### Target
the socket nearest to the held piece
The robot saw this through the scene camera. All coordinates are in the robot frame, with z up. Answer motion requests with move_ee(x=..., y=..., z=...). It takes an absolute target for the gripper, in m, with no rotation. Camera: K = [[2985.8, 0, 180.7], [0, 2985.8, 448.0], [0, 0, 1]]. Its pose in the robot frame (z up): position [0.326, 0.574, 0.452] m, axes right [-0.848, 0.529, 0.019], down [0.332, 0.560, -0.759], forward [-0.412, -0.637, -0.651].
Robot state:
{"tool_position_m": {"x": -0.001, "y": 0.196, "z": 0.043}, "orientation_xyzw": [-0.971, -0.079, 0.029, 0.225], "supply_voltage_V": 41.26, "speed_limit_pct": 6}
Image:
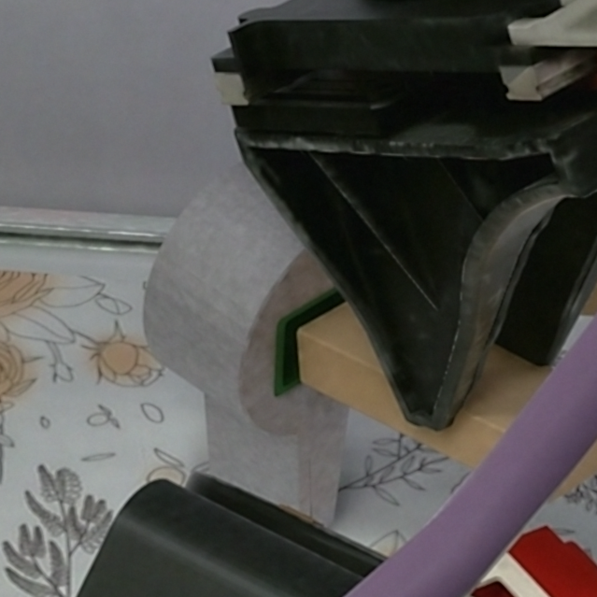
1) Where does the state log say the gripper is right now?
{"x": -0.001, "y": 0.196, "z": 0.043}
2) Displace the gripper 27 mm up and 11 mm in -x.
move_ee(x=-0.012, y=0.196, z=0.070)
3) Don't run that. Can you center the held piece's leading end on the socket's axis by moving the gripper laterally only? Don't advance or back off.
move_ee(x=-0.002, y=0.196, z=0.043)
